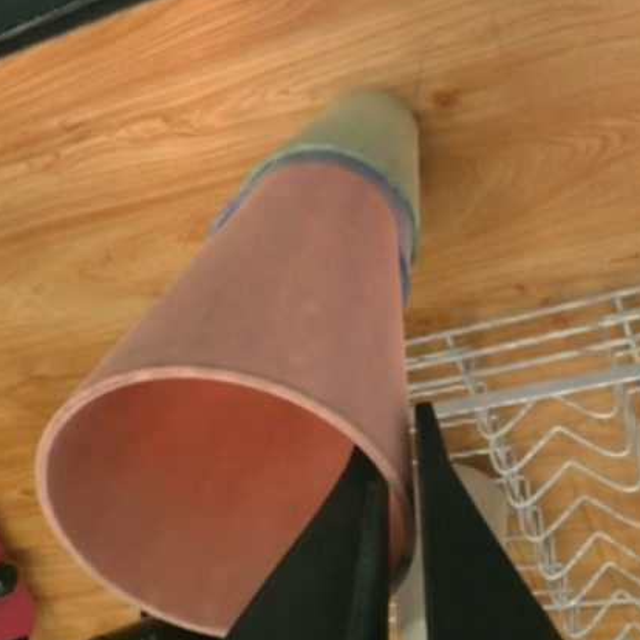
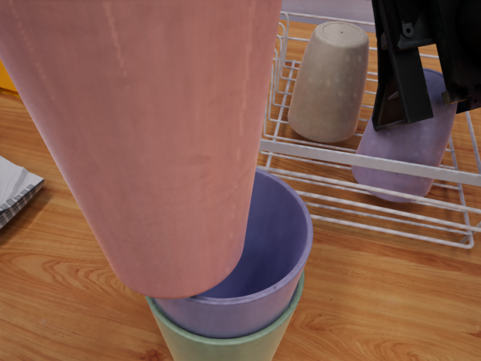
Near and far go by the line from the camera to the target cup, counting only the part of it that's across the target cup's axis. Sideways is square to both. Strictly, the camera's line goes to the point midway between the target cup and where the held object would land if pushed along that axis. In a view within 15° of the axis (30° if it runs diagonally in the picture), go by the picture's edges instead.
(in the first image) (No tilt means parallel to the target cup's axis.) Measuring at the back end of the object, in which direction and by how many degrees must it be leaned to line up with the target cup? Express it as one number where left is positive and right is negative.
+4.0°

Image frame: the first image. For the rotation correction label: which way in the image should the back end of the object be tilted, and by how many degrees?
Left, 4.0°

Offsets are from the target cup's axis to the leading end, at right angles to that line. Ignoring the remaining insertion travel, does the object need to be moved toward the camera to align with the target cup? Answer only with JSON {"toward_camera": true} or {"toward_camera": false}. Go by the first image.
{"toward_camera": false}
